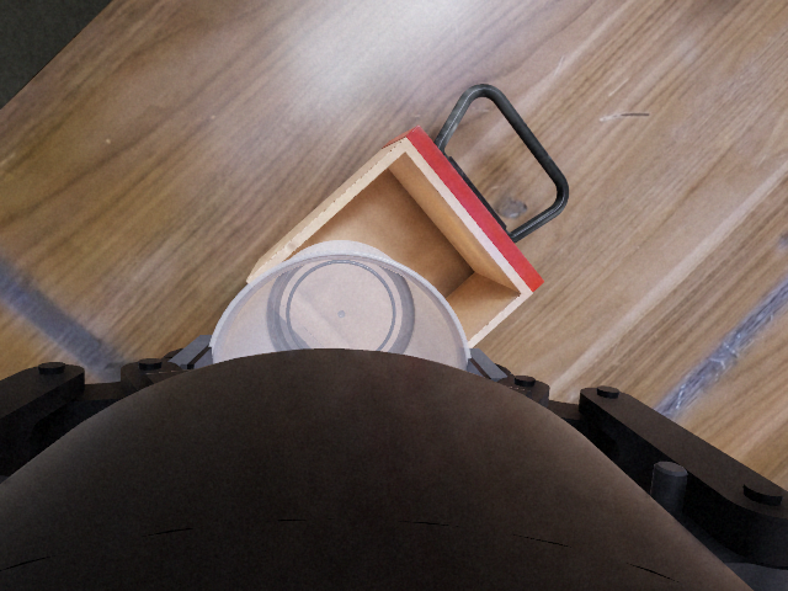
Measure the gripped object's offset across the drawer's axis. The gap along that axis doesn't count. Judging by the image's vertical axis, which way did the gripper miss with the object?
Down

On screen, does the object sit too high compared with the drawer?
No

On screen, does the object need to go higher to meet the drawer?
Yes

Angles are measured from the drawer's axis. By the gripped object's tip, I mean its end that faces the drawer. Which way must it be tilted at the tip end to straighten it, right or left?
left

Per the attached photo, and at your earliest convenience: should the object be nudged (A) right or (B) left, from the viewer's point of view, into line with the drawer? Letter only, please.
A

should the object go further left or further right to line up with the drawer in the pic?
further right

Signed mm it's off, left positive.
33.3 mm
